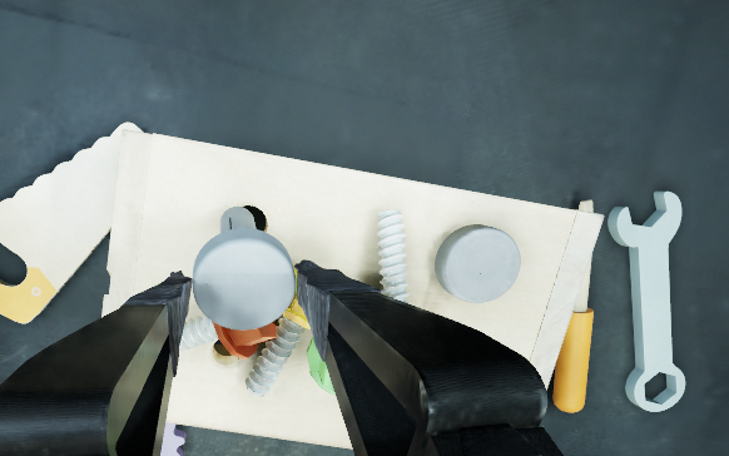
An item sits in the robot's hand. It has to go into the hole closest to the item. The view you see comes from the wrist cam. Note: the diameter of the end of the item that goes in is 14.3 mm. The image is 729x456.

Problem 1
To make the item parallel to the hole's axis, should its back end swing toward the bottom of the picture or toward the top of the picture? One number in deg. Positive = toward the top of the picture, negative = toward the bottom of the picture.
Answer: +17.0
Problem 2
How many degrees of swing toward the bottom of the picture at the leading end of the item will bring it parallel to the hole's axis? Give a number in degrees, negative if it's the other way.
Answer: +17.0
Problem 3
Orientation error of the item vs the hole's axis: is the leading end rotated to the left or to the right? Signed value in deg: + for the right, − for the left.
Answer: -2.6
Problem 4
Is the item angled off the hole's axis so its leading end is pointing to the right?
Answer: no
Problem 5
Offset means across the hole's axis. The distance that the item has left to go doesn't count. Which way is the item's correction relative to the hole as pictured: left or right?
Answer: Right
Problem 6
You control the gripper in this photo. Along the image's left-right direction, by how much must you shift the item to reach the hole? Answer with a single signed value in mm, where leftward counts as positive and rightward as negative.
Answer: -4.7 mm
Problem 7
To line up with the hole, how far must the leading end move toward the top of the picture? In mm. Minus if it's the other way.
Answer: -1.4
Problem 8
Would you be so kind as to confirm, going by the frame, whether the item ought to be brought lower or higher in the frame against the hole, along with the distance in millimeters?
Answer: Lower, 1.4 mm
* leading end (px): [237, 222]
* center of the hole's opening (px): [248, 224]
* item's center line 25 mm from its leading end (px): [240, 248]
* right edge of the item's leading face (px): [254, 222]
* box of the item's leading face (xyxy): [219, 206, 254, 238]
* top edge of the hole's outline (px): [248, 205]
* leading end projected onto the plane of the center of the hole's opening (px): [237, 221]
